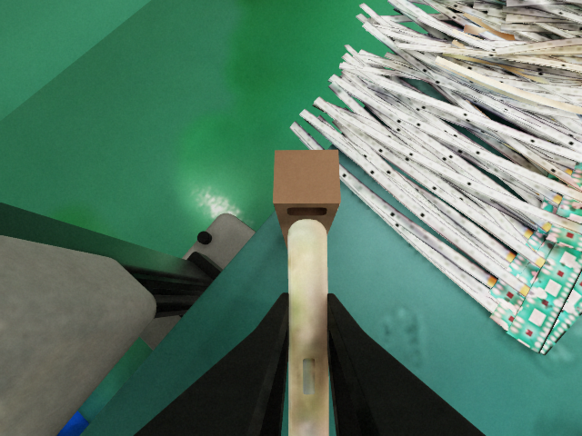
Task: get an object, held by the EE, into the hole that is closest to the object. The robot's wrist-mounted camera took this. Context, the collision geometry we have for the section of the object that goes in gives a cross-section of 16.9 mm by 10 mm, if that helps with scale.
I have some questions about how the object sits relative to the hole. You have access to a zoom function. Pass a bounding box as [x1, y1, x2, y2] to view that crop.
[160, 130, 400, 370]
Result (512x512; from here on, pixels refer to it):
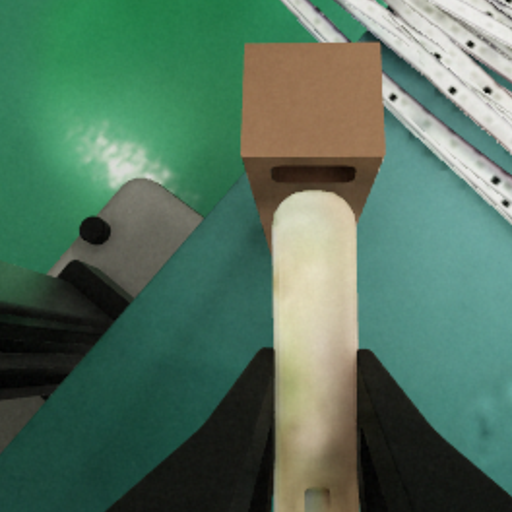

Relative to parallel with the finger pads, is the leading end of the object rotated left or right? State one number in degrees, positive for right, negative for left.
0

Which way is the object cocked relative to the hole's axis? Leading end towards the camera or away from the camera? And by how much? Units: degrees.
Towards, 15 deg

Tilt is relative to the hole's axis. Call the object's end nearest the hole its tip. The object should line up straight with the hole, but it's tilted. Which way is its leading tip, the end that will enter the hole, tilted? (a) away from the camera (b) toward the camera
b

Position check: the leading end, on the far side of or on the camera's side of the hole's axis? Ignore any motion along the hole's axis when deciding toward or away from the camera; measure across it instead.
Camera's side
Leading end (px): (313,191)
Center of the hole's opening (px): (313,174)
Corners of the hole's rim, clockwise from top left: (269,165), (358,165), (353,183), (272,183)
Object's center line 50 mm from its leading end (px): (315,439)
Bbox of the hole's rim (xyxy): [269, 165, 358, 183]
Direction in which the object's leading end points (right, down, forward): [0.00, -1.00, 0.05]
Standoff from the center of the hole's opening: 6 mm
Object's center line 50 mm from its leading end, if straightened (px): (315,459)
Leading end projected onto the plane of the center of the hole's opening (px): (313,162)
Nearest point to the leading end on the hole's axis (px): (313,202)
